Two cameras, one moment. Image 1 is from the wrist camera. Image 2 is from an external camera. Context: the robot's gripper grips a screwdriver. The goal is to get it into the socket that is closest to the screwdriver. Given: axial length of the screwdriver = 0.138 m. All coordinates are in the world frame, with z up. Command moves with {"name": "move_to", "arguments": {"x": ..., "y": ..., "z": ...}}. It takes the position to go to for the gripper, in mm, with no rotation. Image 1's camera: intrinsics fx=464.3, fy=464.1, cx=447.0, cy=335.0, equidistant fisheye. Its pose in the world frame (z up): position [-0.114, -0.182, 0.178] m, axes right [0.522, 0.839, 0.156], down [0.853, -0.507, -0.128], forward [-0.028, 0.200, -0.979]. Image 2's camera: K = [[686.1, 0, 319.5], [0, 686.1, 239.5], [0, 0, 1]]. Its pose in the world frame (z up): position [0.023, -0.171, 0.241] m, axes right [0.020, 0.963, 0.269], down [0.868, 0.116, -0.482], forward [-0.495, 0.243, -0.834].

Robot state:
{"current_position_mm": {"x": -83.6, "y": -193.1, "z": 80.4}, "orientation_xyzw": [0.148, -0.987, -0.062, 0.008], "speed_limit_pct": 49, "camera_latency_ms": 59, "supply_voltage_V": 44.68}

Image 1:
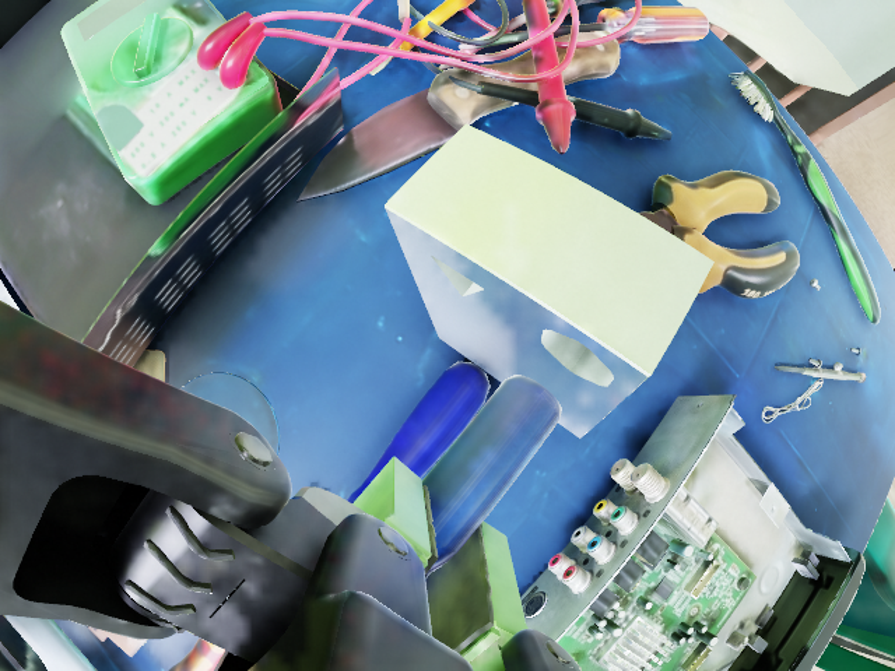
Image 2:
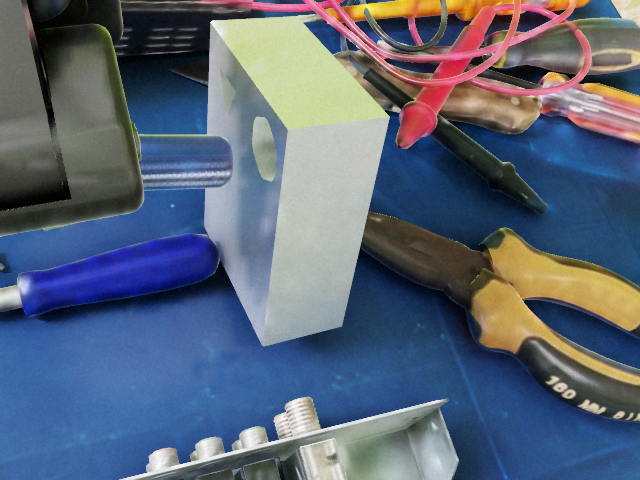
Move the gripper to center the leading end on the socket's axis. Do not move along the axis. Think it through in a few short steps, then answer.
Now at {"x": -83.6, "y": -193.1, "z": 80.4}
Move by {"x": 1.0, "y": 0.3, "z": 5.3}
x: -83.6 + 1.0 = -82.6
y: -193.1 + 0.3 = -192.8
z: 80.4 + 5.3 = 85.7
=> {"name": "move_to", "arguments": {"x": -82.6, "y": -192.8, "z": 85.7}}
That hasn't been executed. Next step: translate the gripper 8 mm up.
{"name": "move_to", "arguments": {"x": -83.6, "y": -193.1, "z": 88.4}}
